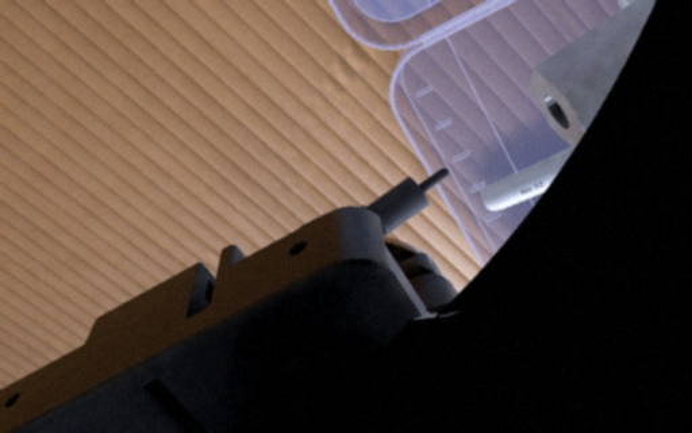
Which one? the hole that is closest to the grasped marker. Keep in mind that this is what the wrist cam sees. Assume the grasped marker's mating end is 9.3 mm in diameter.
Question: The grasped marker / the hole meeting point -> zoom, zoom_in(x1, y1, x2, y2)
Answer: zoom_in(290, 0, 590, 300)
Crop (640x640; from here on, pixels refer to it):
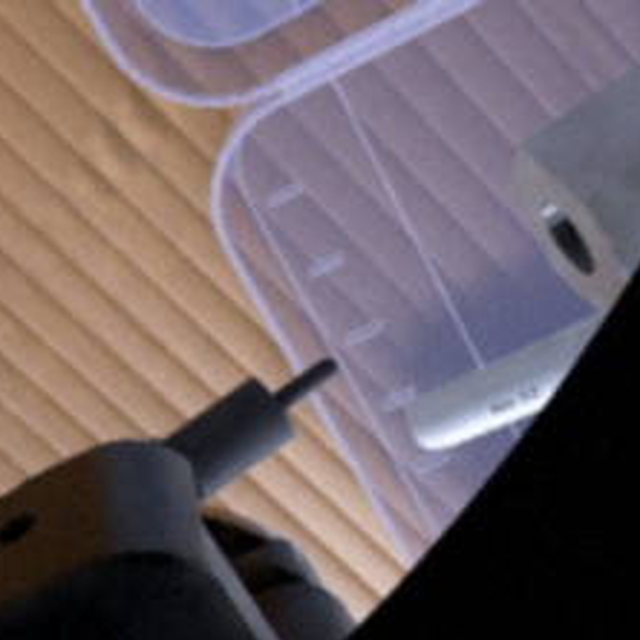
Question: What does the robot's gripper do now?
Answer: Tilt the grasped marker's back end 2 degrees toward the top of the picture and 5 degrees to the far side, pivoting on its leading end. Shift the grasped marker 3 mm toward the bottom of the picture. Then slide it straight in.
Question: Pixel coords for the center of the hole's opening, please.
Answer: [568, 238]
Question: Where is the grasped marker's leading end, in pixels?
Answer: [336, 362]
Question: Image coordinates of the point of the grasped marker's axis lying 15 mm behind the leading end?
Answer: [237, 432]
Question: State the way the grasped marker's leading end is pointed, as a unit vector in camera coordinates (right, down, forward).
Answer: [0.81, -0.58, 0.06]
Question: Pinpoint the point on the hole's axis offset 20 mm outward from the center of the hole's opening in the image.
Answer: [430, 329]
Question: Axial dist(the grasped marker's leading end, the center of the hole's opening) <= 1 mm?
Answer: No
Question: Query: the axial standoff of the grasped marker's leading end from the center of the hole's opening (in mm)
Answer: 32 mm
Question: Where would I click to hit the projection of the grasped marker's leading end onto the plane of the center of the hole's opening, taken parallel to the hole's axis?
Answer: [553, 219]
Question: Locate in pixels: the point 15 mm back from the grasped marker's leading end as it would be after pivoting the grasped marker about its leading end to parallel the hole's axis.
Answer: [234, 429]
